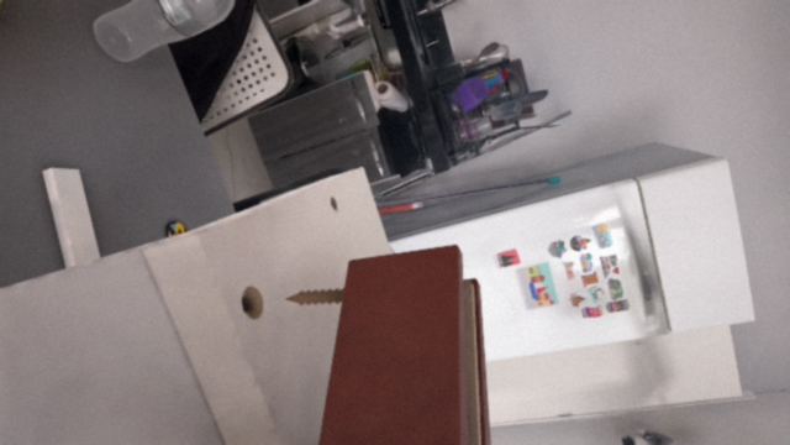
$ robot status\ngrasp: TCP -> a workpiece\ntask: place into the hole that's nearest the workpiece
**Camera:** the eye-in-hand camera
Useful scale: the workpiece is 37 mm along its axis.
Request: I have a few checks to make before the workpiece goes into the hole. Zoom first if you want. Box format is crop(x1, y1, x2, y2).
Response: crop(200, 240, 340, 380)
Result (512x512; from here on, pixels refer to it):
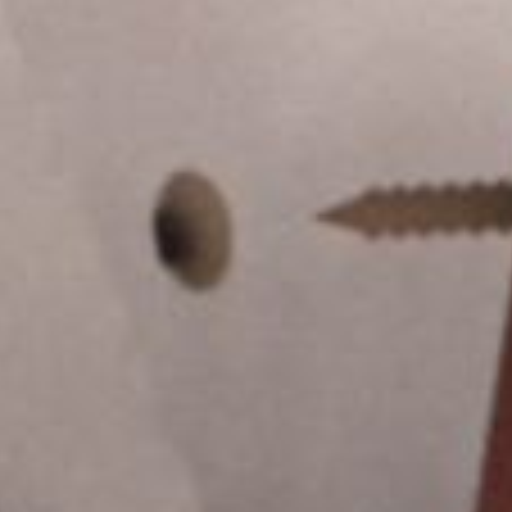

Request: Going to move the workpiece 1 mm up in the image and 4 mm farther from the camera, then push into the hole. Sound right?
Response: No. That move goes the wrong way. Tilt the workpiece's back end 8° up in the image, pivoting on its leading end. Move the workpiece 1 mm up in the image and 4 mm closer to the camera. Then guide it straight in.

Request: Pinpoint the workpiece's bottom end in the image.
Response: (309, 217)

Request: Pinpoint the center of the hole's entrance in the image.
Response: (194, 230)

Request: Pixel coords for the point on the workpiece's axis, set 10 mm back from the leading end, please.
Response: (449, 209)

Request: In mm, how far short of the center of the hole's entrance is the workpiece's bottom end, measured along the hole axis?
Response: 6 mm

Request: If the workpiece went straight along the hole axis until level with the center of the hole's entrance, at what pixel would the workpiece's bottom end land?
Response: (233, 234)
